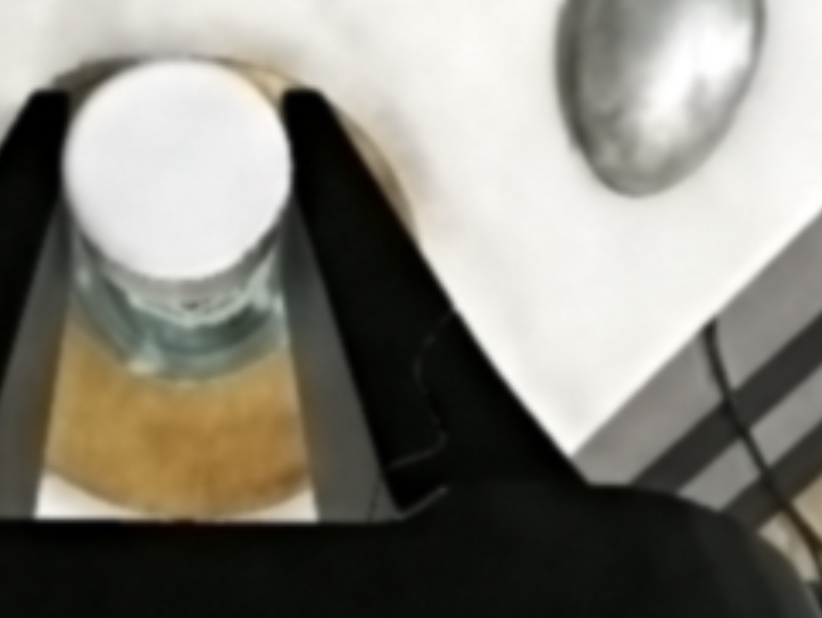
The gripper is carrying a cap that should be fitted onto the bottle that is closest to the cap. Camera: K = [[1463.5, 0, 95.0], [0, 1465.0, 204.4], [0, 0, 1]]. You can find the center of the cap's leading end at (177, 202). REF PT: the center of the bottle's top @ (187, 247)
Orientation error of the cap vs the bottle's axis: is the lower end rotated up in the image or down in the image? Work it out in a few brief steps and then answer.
Lower end at (177, 202)
20 mm back along its center line: (175, 168)
If it were straight, that would be at (174, 193)
The difference has a component of 25.5 px up in the image
At about 10.26 px/mm, that's 25.5 / 10.26 = 2.5 mm
Its upper end leans asin(2.5 / 20) = 7° that way, so its lower end points down in the image
Answer: Down

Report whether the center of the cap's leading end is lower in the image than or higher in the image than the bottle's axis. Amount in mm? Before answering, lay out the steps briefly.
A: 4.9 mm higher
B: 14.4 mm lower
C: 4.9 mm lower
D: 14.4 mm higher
Lower end at (177, 202), bottle at (187, 247)
Gap along the axis ≈ 2.4 mm
Pushed straight on, it lands at (178, 203)
Its miss has a component of 43.5 px up in the image
Scale that way ≈ 8.89 px/mm
Offset = 43.5 / 8.89 = 4.9 mm
Answer: A

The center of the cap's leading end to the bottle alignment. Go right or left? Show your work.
Lower end at (177, 202), bottle at (187, 247)
Gap along the axis ≈ 2.4 mm
Pushed straight on, it lands at (178, 203)
Its miss has a component of 9.5 px left
Scale that way ≈ 8.9 px/mm
Offset = 9.5 / 8.9 = 1.1 mm
Answer: Right

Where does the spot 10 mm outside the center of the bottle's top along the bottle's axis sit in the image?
(186, 245)

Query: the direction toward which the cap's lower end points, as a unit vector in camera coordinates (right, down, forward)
[0.07, 0.17, 0.98]
